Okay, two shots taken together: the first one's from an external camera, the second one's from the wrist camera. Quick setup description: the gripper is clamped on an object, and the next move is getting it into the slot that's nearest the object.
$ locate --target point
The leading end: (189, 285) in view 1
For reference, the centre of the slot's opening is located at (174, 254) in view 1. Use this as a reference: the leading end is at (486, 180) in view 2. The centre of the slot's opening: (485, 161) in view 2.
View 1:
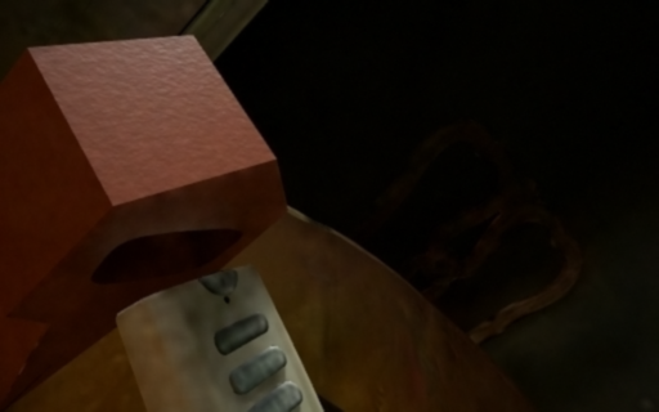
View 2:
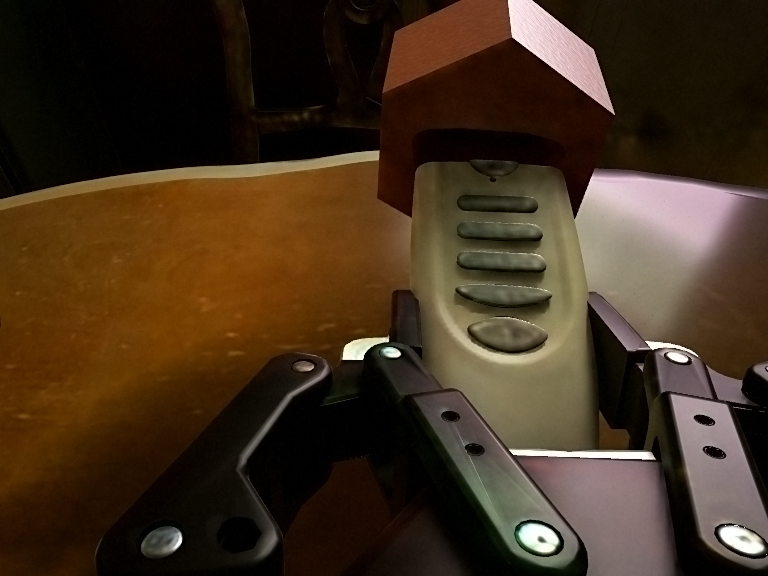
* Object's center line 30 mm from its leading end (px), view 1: (230, 384)
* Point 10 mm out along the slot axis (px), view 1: (191, 283)
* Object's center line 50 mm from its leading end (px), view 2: (496, 312)
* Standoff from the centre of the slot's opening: 10 mm
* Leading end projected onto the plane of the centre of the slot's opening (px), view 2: (485, 163)
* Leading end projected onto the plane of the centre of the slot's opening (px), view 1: (173, 256)
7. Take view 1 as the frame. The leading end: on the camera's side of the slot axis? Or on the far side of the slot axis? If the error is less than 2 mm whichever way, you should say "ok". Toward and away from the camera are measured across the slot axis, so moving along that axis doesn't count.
ok
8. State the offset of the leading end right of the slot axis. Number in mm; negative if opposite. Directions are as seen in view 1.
-1
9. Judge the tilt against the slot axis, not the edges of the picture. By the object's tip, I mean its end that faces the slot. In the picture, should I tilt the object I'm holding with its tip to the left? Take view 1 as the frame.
Yes
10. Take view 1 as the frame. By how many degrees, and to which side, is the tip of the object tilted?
6° to the right
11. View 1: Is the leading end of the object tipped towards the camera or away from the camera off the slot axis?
Towards
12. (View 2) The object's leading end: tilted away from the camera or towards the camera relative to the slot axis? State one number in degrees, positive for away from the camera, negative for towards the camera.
-12
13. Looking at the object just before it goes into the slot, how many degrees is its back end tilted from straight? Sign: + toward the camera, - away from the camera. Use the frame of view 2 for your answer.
-12°
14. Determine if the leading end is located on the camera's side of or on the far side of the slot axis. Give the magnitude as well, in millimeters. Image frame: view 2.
Far side, 1 mm
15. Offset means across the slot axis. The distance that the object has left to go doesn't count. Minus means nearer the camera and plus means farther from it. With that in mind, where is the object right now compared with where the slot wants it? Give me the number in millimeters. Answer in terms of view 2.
+1 mm
